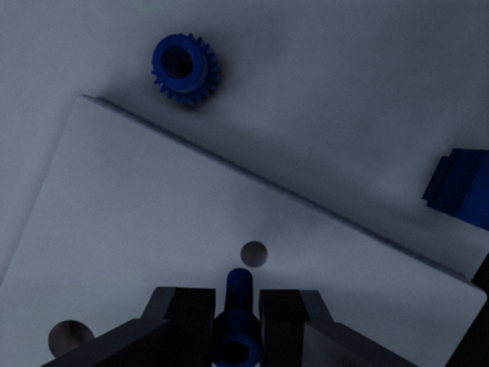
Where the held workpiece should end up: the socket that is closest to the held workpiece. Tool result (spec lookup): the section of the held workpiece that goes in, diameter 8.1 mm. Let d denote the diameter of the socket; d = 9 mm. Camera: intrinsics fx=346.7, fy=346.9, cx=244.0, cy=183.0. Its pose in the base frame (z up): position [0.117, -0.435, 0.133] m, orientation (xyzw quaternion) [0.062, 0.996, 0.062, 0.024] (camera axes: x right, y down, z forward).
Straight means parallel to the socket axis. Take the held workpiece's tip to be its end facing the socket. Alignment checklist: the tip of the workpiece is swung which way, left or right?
left
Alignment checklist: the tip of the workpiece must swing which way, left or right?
right
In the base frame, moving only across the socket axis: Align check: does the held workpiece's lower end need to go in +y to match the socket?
No
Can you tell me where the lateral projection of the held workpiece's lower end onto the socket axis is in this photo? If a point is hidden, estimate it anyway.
(253, 266)
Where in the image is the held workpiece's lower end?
(239, 277)
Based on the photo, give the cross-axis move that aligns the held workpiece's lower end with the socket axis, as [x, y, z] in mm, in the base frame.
[-4.7, -3.0, 0.0]
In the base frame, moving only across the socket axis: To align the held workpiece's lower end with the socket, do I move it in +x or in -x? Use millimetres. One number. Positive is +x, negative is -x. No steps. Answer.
-4.7
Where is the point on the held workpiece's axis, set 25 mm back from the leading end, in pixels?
(236, 342)
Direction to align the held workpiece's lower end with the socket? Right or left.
Right
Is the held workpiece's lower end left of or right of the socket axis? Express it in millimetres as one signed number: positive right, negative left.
-4.0
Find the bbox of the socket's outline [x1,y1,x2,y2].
[240, 241, 267, 267]
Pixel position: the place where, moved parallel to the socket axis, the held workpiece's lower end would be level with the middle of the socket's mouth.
(241, 264)
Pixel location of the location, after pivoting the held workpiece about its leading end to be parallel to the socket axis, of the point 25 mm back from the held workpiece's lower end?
(234, 319)
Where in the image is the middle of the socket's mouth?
(254, 254)
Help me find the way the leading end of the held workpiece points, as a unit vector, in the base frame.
[-0.02, -0.25, -0.97]
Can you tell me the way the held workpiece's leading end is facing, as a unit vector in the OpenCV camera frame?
[0.02, -0.37, 0.93]
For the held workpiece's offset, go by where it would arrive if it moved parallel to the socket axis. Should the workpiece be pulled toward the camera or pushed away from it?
pulled
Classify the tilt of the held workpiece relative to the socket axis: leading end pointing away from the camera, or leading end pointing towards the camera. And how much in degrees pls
Towards, 14.3 deg
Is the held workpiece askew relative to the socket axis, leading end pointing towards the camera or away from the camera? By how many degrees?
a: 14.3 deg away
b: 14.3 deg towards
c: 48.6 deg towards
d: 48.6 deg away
b
